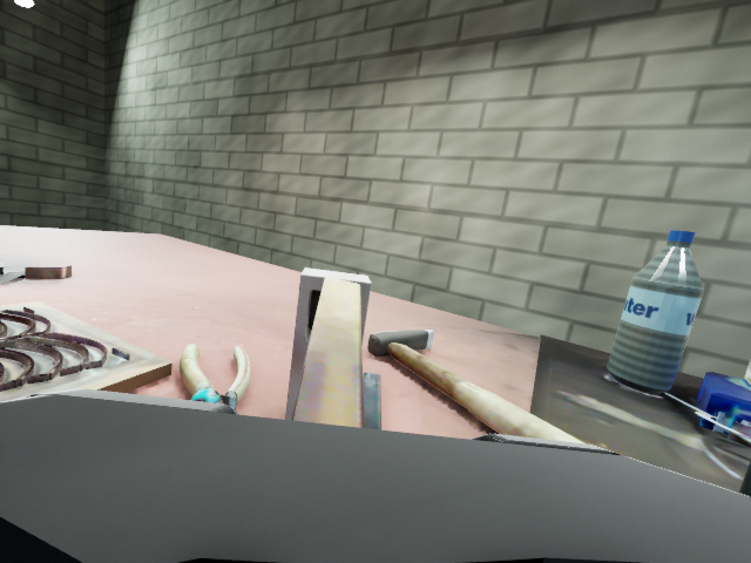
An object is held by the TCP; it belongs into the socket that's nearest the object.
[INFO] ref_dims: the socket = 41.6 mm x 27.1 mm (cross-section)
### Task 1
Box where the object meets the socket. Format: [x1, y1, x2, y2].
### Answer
[190, 210, 420, 440]
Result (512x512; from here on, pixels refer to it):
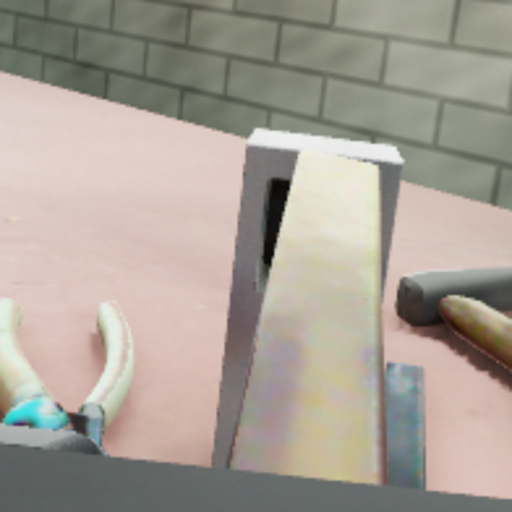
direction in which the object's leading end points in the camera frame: [-0.06, -0.40, 0.92]
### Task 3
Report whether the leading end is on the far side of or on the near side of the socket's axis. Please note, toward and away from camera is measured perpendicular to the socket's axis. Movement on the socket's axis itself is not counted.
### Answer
near side
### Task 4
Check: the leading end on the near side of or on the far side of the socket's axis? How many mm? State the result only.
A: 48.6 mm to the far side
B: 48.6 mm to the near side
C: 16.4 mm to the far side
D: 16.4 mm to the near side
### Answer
D
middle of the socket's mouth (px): x=299, y=239
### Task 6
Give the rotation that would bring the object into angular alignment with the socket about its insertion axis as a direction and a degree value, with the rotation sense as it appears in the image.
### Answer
anticlockwise 6 deg
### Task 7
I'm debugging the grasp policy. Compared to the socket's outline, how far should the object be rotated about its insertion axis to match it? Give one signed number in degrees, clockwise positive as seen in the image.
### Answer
-6°
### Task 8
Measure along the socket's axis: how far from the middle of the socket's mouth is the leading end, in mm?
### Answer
Unclear from this far: about 16 to 42 mm. A closer look would help.
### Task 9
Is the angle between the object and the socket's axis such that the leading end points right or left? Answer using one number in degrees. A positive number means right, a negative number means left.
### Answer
2
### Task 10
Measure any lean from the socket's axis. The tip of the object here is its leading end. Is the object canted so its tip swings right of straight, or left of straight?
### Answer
Right
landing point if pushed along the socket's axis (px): x=326, y=195
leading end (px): x=326, y=210
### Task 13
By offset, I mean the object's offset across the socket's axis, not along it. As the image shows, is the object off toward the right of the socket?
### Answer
Yes
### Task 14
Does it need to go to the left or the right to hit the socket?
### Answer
left
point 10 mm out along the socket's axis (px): x=298, y=248
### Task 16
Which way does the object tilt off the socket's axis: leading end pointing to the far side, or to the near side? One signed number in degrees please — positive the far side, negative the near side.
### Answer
-13
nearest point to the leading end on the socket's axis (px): x=297, y=258
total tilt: 13 degrees
